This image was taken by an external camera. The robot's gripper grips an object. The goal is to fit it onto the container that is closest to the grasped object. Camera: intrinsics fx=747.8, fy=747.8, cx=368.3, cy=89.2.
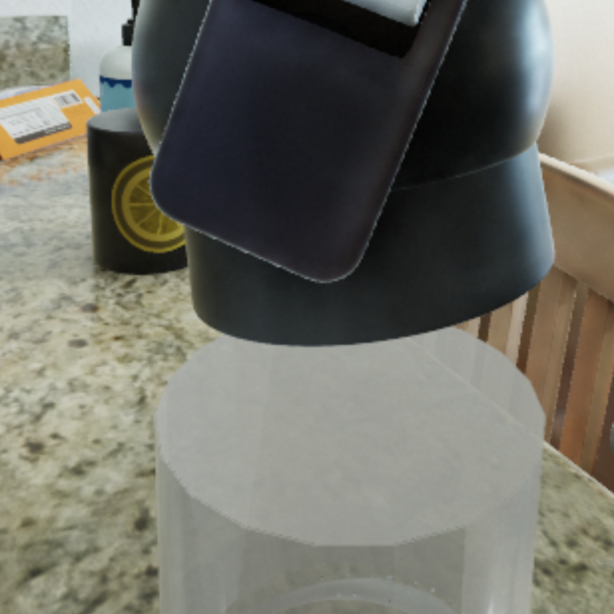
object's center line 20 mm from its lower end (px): (352, 120)
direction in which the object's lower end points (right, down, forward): [0.14, 0.99, 0.09]
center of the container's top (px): (352, 396)
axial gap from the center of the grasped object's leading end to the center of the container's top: 6.6 mm
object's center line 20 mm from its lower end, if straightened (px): (377, 122)
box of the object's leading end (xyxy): [192, 215, 554, 348]
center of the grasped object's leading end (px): (373, 267)
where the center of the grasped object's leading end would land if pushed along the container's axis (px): (371, 312)
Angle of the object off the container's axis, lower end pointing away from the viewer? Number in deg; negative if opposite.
-5
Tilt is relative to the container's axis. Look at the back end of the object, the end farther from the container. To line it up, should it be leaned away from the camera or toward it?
Toward it
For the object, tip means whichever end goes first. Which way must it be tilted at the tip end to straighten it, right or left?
left
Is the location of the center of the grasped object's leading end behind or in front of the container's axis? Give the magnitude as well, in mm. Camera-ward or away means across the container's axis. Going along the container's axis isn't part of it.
19.4 mm behind
